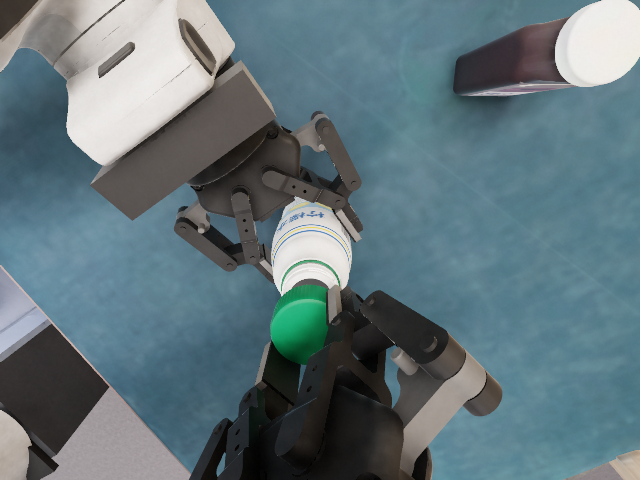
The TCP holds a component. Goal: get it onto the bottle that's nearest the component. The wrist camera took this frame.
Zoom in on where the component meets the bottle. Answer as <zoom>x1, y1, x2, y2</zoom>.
<zoom>240, 240, 370, 370</zoom>
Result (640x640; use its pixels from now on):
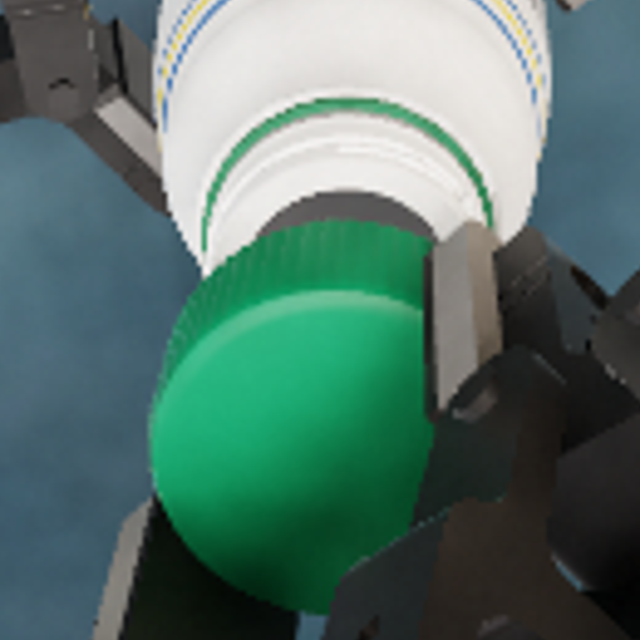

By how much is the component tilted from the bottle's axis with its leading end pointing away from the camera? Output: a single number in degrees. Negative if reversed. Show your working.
Leading end at [344, 383]
10 mm back along its center line: [340, 427]
If it were straight, that would be at [343, 427]
The difference has a component of 0.0 px nearer to the camera
At about 7.94 px/mm, that's 0.0 / 7.94 = 0.0 mm
Its rear end leans asin(0.0 / 10) = 0° that way
So: 0

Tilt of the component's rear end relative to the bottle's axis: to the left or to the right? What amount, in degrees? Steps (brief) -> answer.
Leading end at [344, 383]
10 mm back along its center line: [340, 427]
If it were straight, that would be at [343, 427]
The difference has a component of 3.6 px to the left
At about 8.98 px/mm, that's 3.6 / 8.98 = 0.4 mm
Its rear end leans asin(0.4 / 10) = 2° that way, so its leading end points to the right
So: 2 degrees left

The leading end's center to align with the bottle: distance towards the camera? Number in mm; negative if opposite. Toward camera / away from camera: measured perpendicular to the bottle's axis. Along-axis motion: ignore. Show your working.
Leading end at [344, 383], bottle at [347, 288]
Gap along the axis ≈ 11.4 mm
Pushed straight on, it lands at [345, 336]
Its miss has a component of 48.3 px further from the camera
Scale that way ≈ 7.4 px/mm
Offset = 48.3 / 7.4 = 6.5 mm
So: 6.5
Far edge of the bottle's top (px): [344, 414]
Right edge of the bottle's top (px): [489, 291]
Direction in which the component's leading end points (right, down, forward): [0.03, -0.30, 0.95]
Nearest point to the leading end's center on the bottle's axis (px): [346, 332]
